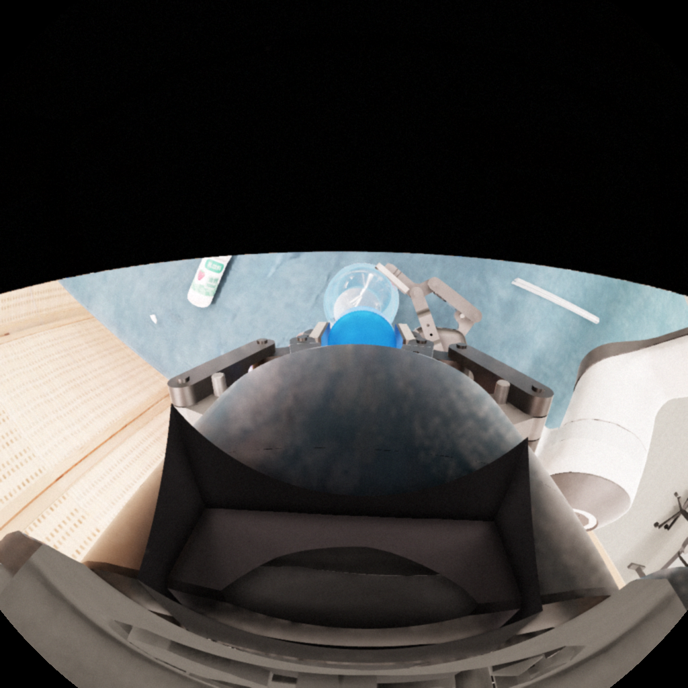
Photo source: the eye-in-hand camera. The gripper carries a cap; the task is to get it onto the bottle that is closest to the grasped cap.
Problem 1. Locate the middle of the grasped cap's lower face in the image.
[362, 337]
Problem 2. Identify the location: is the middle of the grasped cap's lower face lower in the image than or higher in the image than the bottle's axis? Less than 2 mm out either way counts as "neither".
lower
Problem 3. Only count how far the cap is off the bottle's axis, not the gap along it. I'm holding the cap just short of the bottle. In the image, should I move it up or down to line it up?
up
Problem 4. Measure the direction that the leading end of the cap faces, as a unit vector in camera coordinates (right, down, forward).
[0.07, -0.25, 0.97]
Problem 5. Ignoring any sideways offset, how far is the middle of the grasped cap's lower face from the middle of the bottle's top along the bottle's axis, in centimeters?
Can't tell exactly when looking along the axis: probably 1.5 to 3.7 cm. A look from the side would settle it.
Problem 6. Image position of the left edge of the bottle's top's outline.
[333, 311]
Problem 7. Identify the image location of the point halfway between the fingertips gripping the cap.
[362, 341]
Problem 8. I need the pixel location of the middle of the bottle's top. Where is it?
[357, 311]
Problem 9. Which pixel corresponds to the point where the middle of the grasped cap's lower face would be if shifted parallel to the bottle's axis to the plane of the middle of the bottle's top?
[363, 329]
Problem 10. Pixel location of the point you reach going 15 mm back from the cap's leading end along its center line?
[362, 343]
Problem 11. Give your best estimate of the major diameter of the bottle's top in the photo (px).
48 px
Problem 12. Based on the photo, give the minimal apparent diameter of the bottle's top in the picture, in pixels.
46 px
